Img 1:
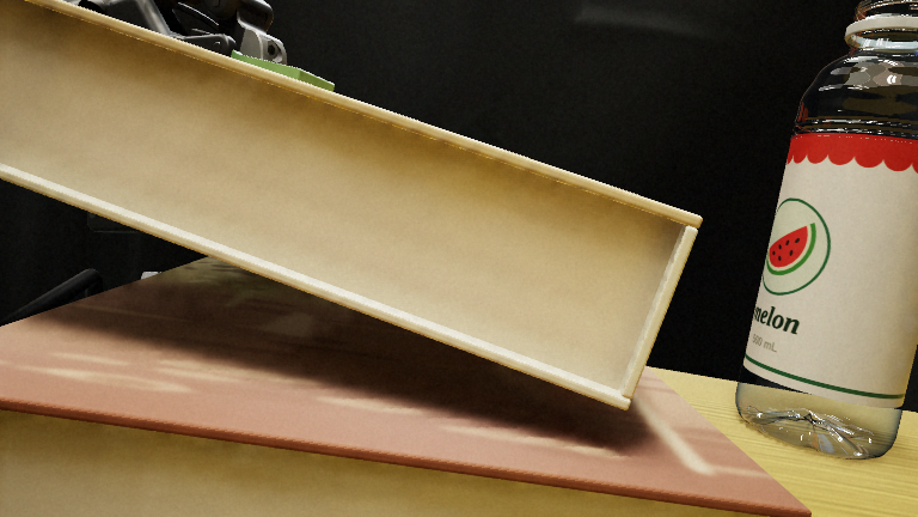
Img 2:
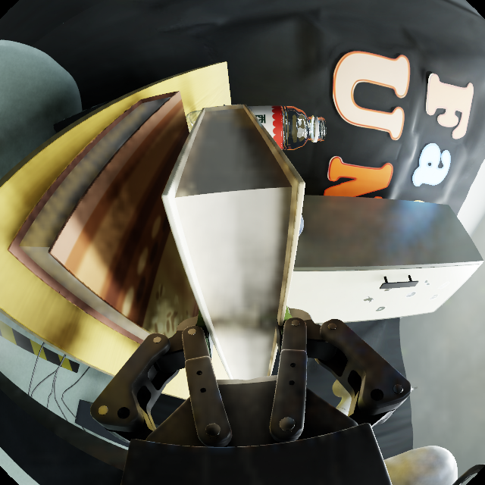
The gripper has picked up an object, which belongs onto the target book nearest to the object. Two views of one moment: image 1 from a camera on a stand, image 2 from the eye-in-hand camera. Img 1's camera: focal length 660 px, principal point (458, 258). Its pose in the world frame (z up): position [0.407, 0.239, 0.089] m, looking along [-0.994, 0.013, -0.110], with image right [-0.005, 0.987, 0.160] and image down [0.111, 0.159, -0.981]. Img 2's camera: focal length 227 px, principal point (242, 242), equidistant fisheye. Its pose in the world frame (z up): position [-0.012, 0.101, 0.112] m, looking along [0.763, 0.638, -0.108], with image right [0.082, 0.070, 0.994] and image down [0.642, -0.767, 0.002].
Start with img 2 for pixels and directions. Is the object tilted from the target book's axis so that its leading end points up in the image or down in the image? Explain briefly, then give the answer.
Leading end at (215, 264)
30 mm back along its center line: (249, 261)
If it were straight, that would be at (249, 265)
The difference has a component of 3.8 px up in the image
At about 1.13 px/mm, that's 3.8 / 1.13 = 3.4 mm
Its tail end leans asin(3.4 / 30) = 7° that way, so its leading end points down in the image
=> down
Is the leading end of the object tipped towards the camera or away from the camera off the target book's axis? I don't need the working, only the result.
towards
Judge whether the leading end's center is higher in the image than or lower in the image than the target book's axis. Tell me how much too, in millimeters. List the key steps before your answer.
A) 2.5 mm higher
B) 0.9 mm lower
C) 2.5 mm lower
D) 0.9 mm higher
Leading end at (215, 264), target book at (192, 261)
Gap along the axis ≈ 26.0 mm
Pushed straight on, it lands at (188, 264)
Its miss has a component of 2.6 px down in the image
Scale that way ≈ 1.06 px/mm
Offset = 2.6 / 1.06 = 2.5 mm
=> C
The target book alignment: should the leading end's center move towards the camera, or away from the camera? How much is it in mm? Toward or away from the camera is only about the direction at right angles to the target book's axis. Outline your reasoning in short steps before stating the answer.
Img 2: leading end at (215, 264), target book at (192, 261)
Img 1: leading end at (385, 230), target book at (395, 303)
Let g be the gap along the axis, d the offset away from img 2's camera, and s the offset downward in img 2
s ≈ 2.4 mm
In img 2 it looks 20.8 mm out along the axis: 0.95 g + 0.32 d = 20.8
In img 1 it looks -8.2 mm across the axis (right is positive): 0.51 d - 0.86 s = -8.2
Solving: g = 25.9 mm, d = -12.0 mm
=> away, 12.0 mm
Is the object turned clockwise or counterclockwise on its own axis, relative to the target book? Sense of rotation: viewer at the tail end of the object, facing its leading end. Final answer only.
clockwise
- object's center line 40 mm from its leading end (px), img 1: (417, 130)
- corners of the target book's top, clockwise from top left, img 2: (180, 89), (223, 262), (210, 368), (49, 252)
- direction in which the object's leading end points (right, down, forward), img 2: [-0.99, 0.10, -0.03]
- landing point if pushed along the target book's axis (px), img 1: (375, 296)
